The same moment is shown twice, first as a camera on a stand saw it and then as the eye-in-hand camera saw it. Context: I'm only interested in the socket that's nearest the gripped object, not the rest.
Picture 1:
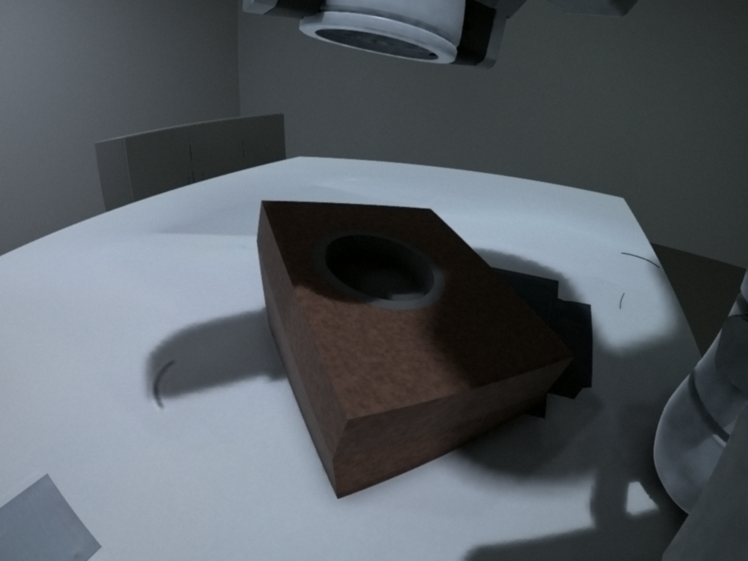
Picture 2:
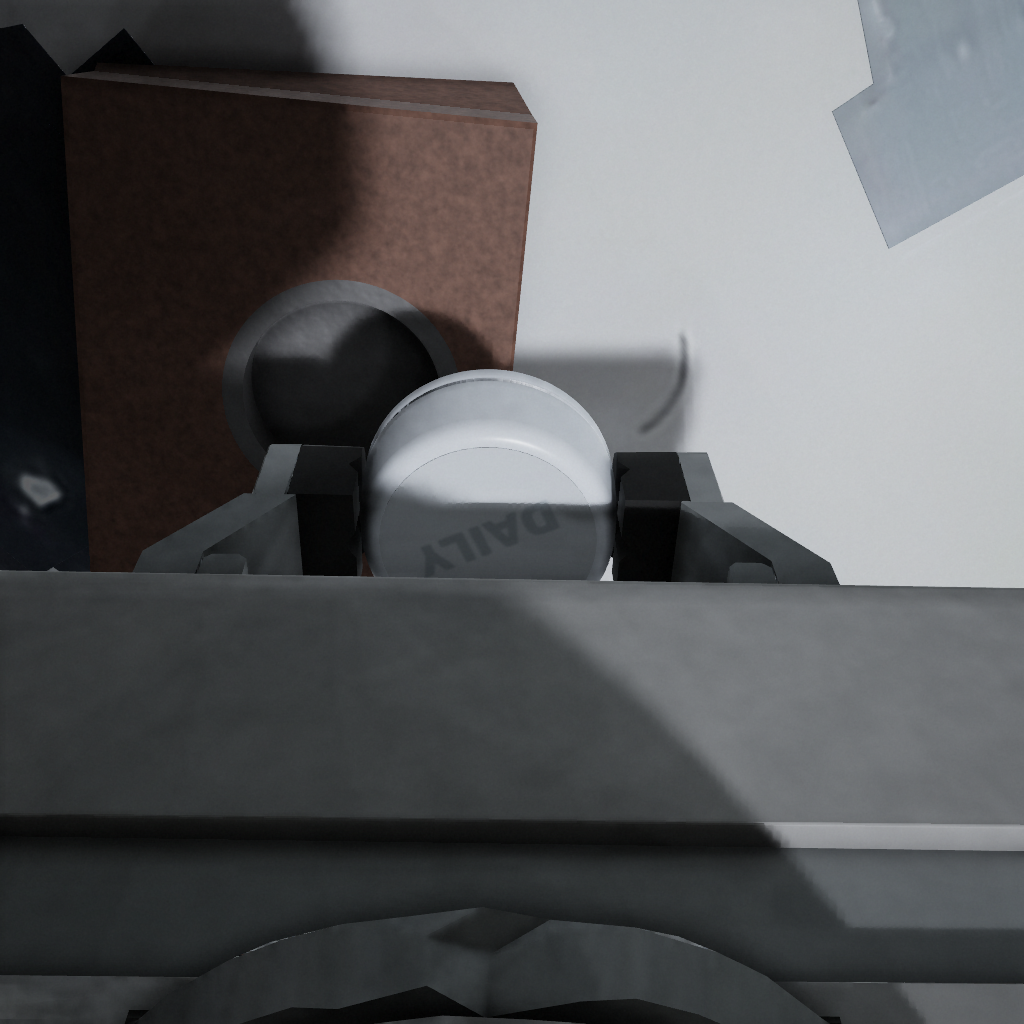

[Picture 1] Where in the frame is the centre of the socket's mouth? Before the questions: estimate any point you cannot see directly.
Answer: (380, 264)
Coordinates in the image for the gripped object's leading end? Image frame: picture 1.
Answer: (376, 44)
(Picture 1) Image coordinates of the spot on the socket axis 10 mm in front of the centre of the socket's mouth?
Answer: (387, 243)
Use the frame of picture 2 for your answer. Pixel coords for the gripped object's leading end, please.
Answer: (489, 481)
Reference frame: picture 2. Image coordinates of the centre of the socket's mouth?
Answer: (342, 398)
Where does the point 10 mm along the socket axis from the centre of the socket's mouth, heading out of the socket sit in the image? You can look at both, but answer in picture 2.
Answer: (337, 412)
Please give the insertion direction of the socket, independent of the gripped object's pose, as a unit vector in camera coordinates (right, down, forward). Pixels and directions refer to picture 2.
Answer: [-0.04, -0.40, 0.91]
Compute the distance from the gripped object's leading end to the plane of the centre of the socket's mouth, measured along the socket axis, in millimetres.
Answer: 80 mm
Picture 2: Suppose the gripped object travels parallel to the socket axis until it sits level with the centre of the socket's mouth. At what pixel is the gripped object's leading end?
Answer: (483, 349)
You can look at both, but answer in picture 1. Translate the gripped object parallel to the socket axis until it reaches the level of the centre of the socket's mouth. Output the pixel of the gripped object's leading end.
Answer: (316, 290)
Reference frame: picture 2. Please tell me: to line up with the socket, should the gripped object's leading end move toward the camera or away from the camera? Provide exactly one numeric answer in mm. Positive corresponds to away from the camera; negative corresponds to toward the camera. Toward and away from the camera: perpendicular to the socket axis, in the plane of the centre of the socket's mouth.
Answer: 17
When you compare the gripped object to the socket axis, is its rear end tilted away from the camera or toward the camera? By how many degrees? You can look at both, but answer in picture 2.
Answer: away, 8 degrees
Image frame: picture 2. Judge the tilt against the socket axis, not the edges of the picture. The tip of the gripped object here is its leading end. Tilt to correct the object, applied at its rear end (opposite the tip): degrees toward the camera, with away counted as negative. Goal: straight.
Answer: 8°
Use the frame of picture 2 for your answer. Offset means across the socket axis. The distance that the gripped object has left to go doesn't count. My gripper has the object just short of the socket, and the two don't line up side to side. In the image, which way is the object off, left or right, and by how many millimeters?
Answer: Right, 30 mm
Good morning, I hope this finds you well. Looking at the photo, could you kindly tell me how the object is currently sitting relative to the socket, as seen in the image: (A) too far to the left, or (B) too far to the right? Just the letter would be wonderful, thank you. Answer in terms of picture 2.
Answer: B
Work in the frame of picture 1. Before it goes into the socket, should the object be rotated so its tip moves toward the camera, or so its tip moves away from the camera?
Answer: It should be rotated so its tip moves away from the camera.
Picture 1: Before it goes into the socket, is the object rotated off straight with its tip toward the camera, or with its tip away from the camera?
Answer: It's rotated with its tip toward the camera.
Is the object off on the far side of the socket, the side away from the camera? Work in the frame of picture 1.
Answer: No
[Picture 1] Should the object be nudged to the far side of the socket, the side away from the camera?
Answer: Yes
